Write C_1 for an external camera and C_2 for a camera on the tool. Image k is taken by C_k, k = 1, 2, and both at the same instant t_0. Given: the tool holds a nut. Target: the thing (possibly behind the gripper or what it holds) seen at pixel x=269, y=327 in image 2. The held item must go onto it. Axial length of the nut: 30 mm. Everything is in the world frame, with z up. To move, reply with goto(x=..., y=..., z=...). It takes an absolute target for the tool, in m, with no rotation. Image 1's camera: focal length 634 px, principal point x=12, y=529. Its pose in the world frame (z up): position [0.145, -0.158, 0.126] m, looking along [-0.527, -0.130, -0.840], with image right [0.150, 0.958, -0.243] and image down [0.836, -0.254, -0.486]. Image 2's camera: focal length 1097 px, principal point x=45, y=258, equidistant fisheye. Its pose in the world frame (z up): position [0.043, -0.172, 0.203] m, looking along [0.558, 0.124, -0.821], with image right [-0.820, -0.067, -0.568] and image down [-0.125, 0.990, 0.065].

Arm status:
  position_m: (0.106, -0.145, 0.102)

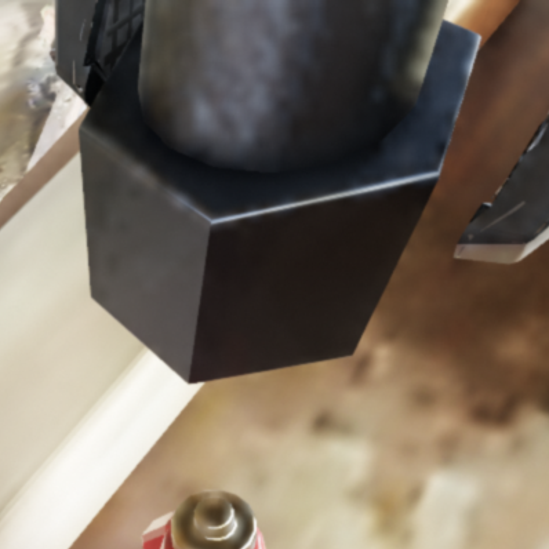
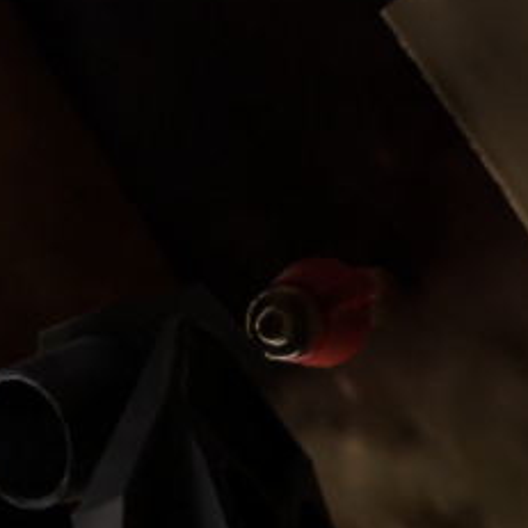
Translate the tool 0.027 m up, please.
goto(x=0.106, y=-0.145, z=0.129)
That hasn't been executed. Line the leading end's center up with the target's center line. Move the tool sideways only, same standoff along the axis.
goto(x=0.110, y=-0.147, z=0.102)
